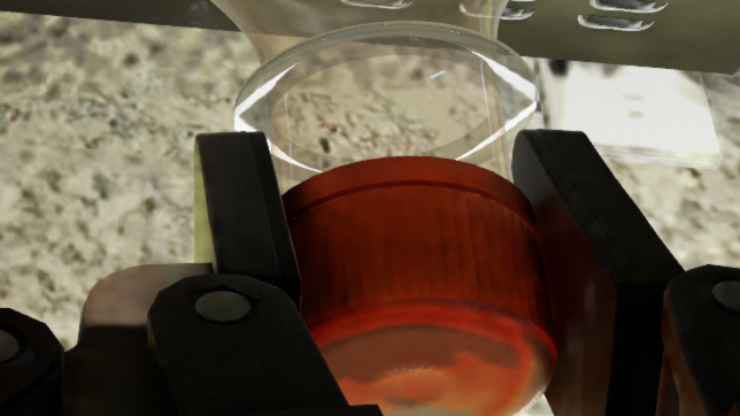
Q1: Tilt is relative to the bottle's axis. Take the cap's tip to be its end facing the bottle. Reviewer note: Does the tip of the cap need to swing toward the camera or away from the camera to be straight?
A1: The tip needs to swing 7° toward the camera.
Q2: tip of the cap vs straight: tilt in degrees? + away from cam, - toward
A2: +7°
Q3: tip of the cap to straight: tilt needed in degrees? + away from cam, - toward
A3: -7°
